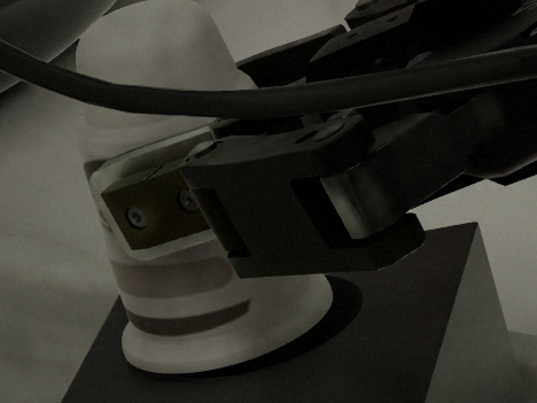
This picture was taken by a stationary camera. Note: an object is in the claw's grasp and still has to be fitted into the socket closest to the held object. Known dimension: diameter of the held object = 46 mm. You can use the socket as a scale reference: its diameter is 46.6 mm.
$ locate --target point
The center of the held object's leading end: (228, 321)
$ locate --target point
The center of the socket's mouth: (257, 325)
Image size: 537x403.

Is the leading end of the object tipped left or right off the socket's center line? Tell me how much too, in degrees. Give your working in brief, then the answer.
Leading end at (228, 321)
50 mm back along its center line: (164, 107)
If it were straight, that would be at (162, 107)
The difference has a component of 1.9 px right
At about 4.84 px/mm, that's 1.9 / 4.84 = 0.4 mm
Its tail end leans asin(0.4 / 50) = 0° that way
So: 0 degrees

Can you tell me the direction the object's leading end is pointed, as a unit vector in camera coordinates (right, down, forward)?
[0.24, 0.91, 0.32]

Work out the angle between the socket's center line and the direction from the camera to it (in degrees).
67

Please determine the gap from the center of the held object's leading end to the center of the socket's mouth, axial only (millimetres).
2.6

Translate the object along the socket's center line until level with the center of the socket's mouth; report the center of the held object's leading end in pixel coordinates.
(231, 332)
